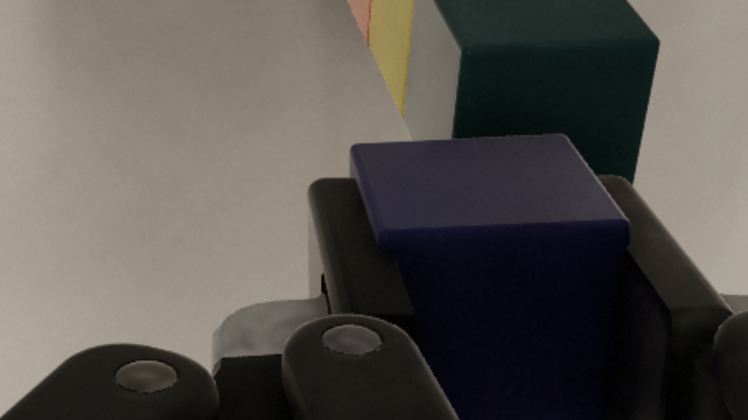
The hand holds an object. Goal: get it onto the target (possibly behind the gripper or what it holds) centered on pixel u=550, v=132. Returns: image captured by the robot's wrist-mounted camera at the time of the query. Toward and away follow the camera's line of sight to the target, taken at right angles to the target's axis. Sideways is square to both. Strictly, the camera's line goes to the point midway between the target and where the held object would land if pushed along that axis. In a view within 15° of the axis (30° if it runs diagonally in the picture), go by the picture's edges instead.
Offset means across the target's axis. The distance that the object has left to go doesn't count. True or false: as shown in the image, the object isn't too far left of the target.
False
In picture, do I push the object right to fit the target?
Yes
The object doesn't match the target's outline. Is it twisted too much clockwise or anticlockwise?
anticlockwise
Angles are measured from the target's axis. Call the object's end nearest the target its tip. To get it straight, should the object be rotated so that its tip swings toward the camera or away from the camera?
Toward the camera
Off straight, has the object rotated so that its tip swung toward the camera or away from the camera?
Away from the camera
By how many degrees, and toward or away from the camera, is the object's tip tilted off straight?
10.9 degrees, away from the camera.
